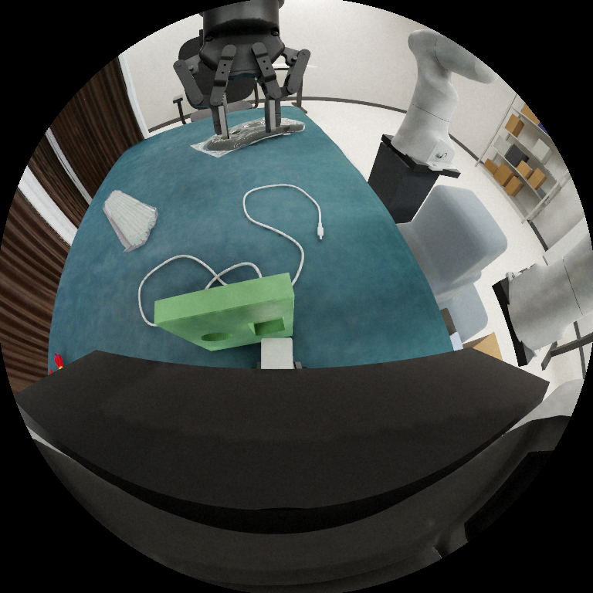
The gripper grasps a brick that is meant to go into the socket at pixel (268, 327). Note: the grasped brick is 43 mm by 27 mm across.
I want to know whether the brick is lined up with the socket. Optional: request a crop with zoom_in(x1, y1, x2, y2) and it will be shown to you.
zoom_in(210, 290, 310, 390)
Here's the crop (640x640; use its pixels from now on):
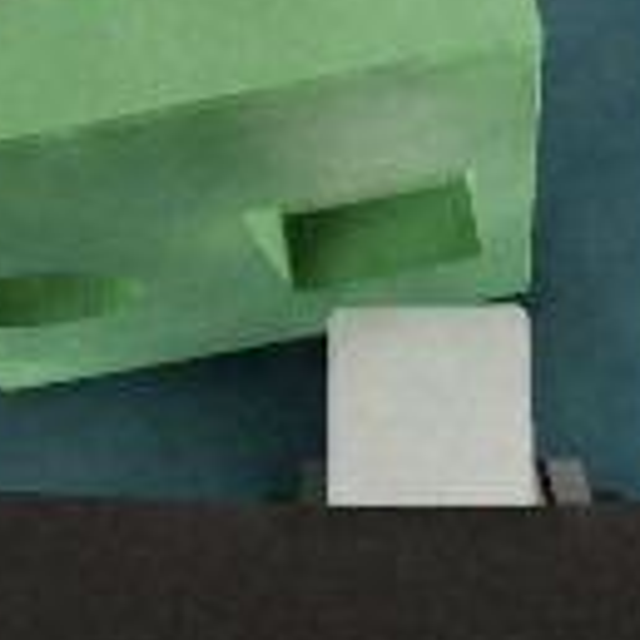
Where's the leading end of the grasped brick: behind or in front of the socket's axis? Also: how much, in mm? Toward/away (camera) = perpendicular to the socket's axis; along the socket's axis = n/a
Can't tell exactly from this view: somewhere between 16.0 mm behind and 27.0 mm behind. I'd look again from closer, or from another side.
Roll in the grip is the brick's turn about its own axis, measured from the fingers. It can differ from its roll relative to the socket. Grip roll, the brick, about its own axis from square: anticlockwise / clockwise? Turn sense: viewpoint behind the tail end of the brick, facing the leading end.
anticlockwise
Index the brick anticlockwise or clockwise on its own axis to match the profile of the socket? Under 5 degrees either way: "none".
none
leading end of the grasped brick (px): (438, 336)
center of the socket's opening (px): (374, 238)
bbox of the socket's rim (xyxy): [237, 166, 482, 293]
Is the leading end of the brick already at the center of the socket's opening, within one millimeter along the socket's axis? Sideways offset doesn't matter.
no
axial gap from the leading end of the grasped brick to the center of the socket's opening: 10.2 mm
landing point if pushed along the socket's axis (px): (424, 271)
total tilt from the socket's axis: 11 degrees
